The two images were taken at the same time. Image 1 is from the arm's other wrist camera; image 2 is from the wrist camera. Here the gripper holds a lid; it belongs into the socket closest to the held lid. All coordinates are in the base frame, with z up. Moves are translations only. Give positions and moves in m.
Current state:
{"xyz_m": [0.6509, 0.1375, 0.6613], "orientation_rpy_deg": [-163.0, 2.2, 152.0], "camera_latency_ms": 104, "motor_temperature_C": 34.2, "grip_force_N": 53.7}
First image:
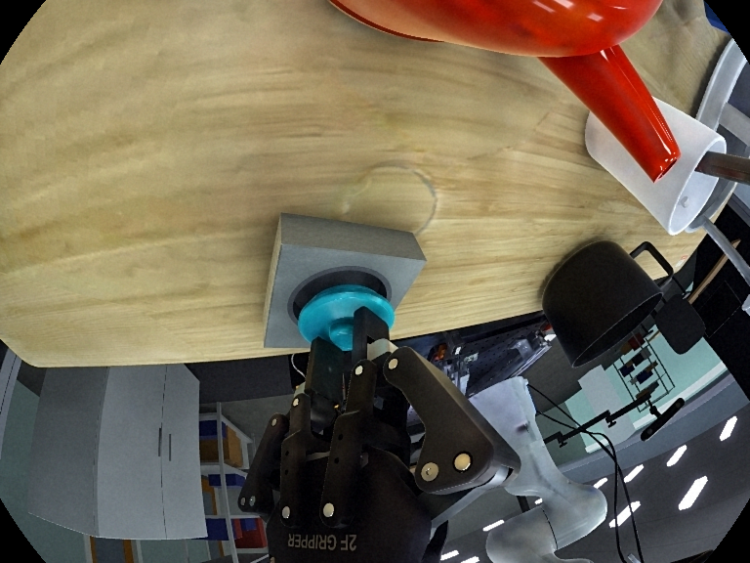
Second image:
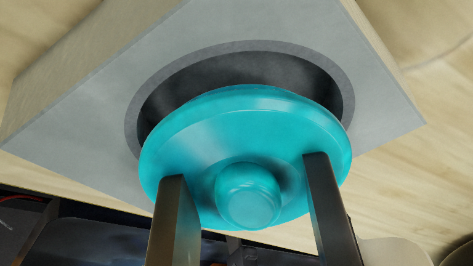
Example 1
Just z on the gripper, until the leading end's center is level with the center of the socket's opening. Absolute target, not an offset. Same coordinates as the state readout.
[0.6509, 0.1375, 0.6580]

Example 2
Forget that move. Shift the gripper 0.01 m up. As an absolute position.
[0.6509, 0.1375, 0.6713]
